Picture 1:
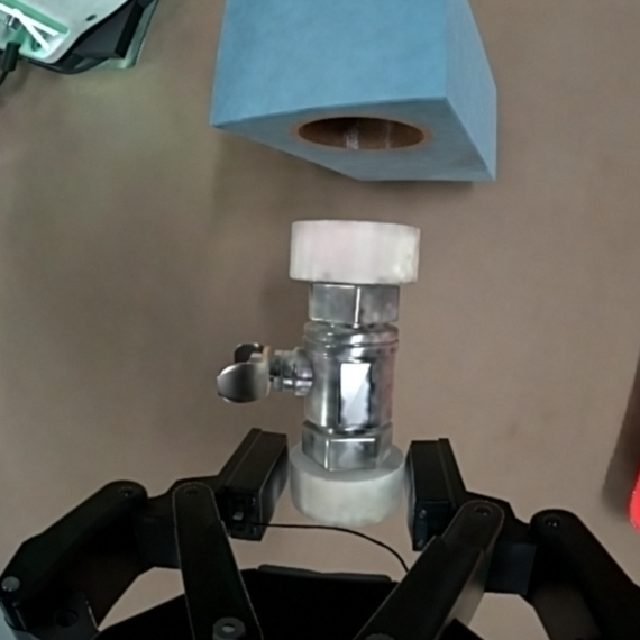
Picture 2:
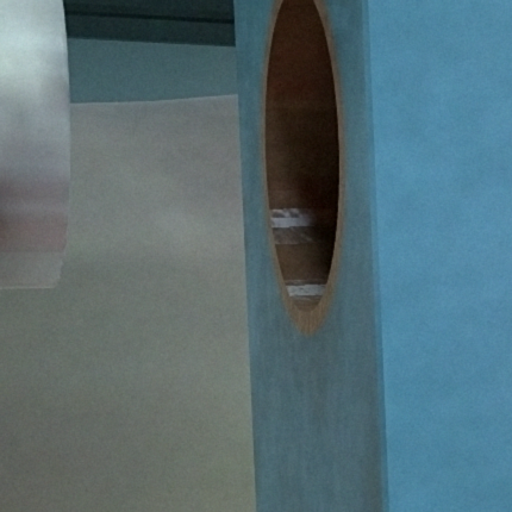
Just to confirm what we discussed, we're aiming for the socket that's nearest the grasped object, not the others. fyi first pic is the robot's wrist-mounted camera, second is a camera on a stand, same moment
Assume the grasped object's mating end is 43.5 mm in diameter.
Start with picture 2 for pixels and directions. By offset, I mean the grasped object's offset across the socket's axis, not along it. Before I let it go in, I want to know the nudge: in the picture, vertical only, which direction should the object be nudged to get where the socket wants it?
Down
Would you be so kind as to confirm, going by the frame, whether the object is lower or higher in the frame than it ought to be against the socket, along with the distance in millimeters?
Higher, 4 mm
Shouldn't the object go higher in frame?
No
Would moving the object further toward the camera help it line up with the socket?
No
